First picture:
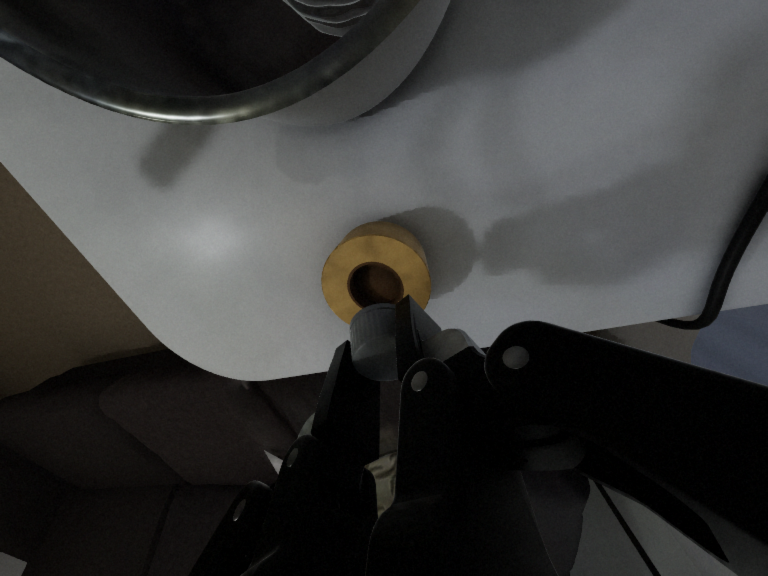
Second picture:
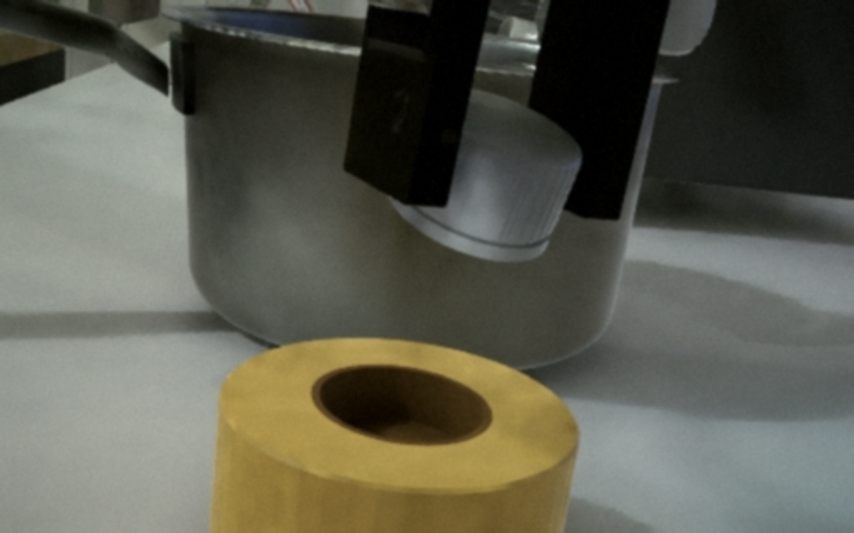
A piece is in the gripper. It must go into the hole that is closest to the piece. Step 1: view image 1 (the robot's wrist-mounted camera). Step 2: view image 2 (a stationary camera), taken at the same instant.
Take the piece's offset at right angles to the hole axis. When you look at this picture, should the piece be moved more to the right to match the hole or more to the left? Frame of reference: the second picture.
left

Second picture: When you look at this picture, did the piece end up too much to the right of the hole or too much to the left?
right

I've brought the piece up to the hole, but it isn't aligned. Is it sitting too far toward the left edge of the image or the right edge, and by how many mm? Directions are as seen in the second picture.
The right edge, 7 mm

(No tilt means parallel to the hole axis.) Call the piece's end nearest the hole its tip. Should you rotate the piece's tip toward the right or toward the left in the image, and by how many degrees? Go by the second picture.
Toward the right, 11.4°

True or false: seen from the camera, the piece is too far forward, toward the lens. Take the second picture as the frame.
True

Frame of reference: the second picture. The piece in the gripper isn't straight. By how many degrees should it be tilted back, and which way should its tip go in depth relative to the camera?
12.9°, tip toward the camera

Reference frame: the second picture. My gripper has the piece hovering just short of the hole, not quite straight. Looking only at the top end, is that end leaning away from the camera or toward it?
Toward the camera.

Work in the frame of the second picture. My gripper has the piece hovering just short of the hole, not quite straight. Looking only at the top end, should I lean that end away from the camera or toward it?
Away from the camera.
